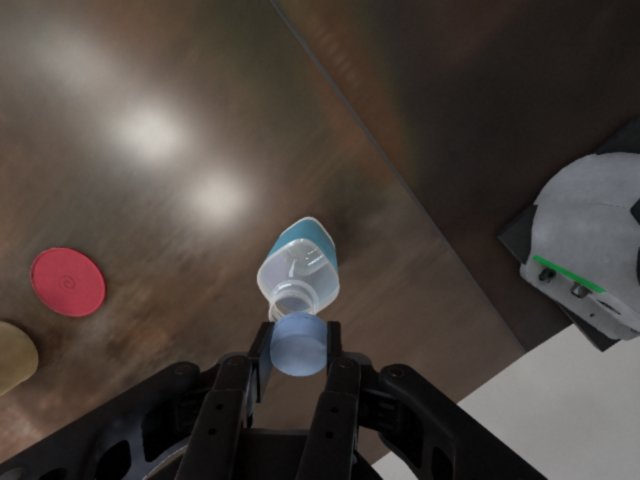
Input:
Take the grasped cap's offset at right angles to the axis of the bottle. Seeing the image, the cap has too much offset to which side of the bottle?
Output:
The right
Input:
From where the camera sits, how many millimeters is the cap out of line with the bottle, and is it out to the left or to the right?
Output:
7.4 mm, to the right
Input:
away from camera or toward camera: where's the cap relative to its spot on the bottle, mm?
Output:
away from camera, 1.4 mm
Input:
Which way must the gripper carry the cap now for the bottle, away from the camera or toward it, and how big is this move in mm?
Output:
Toward the camera, 1.4 mm.
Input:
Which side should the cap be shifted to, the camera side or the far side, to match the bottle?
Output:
The camera side, 1.4 mm.
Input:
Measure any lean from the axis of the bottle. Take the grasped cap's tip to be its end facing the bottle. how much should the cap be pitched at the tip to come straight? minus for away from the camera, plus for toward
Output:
-10.7°
